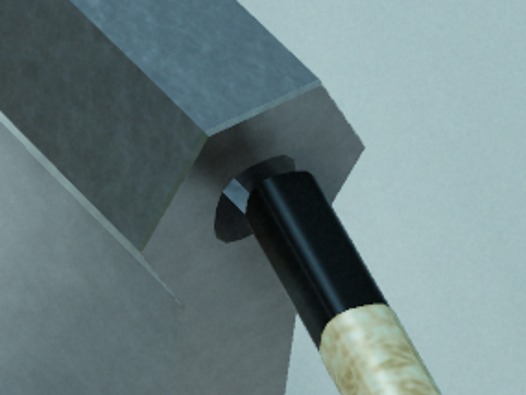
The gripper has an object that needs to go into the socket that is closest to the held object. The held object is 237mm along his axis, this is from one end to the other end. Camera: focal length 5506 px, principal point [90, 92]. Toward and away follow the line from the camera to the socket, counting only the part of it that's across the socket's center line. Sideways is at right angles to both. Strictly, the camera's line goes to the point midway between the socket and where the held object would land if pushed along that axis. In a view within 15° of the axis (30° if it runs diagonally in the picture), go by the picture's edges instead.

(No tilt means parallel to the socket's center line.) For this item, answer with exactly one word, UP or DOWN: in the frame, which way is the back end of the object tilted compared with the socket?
DOWN
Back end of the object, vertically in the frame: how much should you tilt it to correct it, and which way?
13°, up
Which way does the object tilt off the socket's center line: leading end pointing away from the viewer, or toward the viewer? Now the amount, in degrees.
Away, 7 degrees
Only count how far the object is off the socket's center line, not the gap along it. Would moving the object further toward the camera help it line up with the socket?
No
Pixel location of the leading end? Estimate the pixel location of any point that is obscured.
[278, 194]
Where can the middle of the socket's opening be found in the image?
[255, 199]
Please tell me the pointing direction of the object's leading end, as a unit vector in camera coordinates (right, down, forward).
[-0.36, -0.67, 0.65]
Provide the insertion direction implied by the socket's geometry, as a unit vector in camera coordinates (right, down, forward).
[-0.59, -0.58, 0.57]
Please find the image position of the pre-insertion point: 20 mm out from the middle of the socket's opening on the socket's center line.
[383, 325]
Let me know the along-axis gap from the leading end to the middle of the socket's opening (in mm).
3 mm
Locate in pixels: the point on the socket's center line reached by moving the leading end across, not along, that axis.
[273, 216]
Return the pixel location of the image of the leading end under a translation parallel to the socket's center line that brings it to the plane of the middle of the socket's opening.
[260, 177]
